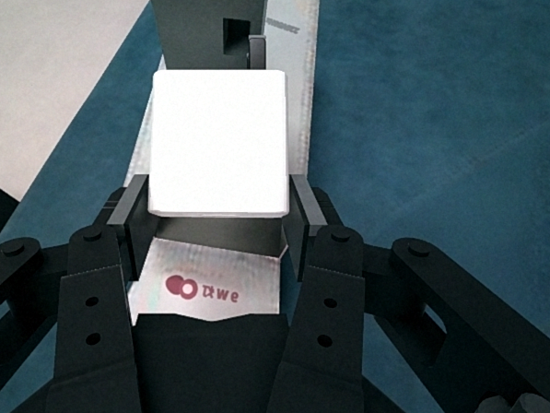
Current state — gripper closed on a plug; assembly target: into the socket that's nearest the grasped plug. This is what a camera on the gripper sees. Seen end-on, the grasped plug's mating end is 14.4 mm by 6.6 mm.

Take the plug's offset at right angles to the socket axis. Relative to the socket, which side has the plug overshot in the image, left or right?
Right
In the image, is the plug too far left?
No
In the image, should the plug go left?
Yes
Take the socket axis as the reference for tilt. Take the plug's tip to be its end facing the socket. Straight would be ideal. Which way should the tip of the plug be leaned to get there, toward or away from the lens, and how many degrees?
Away from the lens, 14.9°
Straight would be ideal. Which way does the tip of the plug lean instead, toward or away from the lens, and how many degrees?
Toward the lens, 14.9°
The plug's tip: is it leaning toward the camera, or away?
toward
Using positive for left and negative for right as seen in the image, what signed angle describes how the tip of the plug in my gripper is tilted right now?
10.2°
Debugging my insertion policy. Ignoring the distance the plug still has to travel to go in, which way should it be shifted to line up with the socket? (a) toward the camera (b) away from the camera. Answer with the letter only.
b
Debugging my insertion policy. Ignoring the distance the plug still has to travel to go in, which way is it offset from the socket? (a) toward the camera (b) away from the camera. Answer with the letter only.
a
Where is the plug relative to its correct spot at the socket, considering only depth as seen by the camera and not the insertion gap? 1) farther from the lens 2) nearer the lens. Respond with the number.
2
